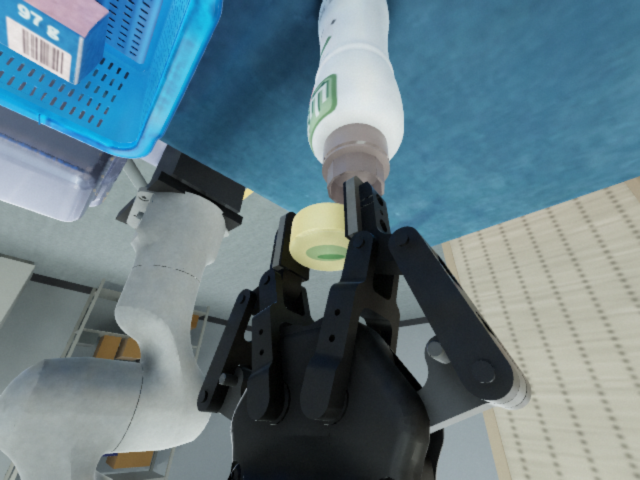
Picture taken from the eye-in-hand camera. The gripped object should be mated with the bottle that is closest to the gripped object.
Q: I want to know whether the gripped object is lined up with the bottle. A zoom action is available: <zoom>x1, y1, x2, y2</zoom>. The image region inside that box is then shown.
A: <zoom>240, 120, 420, 300</zoom>
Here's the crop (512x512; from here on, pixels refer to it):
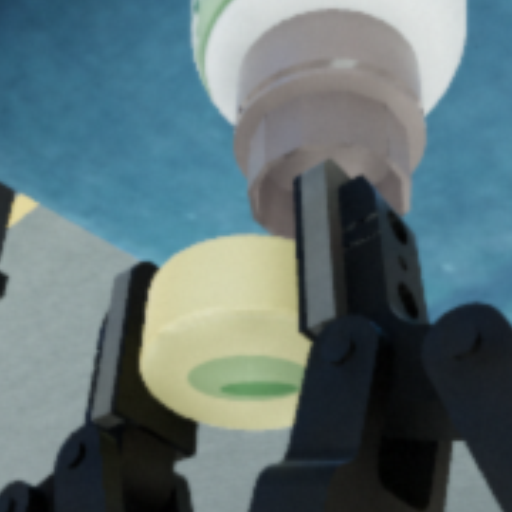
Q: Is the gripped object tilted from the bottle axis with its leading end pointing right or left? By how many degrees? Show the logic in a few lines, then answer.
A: Leading end at (251, 301)
10 mm back along its center line: (250, 343)
If it were straight, that would be at (250, 346)
The difference has a component of 0.8 px right
At about 5.31 px/mm, that's 0.8 / 5.31 = 0.2 mm
Its tail end leans asin(0.2 / 10) = 1° that way, so its leading end points left
Answer: 1° left
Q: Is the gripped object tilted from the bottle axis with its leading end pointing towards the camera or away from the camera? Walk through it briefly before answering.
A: If it were straight, the gripped object would be seen about 57° from end-on
It's seen about 52° from end-on
Its tail end leans 57 - 52 = 5° towards the camera, so its leading end points away from the camera
Answer: away
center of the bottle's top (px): (328, 200)
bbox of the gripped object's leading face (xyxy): [148, 230, 356, 359]
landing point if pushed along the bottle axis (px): (256, 198)
